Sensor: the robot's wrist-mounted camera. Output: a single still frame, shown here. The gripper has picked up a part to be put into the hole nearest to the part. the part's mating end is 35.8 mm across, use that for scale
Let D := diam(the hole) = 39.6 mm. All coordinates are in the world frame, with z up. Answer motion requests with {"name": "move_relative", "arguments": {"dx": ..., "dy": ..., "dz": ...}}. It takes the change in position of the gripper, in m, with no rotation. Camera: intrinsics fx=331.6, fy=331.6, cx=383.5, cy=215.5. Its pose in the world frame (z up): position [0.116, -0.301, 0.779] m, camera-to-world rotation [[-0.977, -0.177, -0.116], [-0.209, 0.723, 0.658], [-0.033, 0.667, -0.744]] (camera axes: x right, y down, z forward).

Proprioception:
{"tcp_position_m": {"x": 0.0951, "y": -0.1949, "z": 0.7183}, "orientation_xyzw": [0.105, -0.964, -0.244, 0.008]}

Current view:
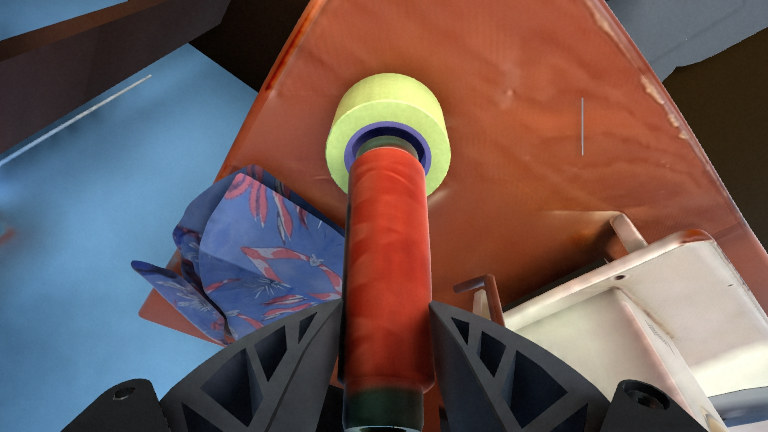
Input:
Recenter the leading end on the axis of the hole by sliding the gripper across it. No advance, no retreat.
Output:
{"name": "move_relative", "arguments": {"dx": -0.0007, "dy": 0.0021, "dz": 0.0000}}
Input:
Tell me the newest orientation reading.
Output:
[0.105, -0.964, -0.244, 0.008]
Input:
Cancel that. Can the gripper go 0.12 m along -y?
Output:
{"name": "move_relative", "arguments": {"dx": 0.0000, "dy": -0.1200, "dz": 0.0000}}
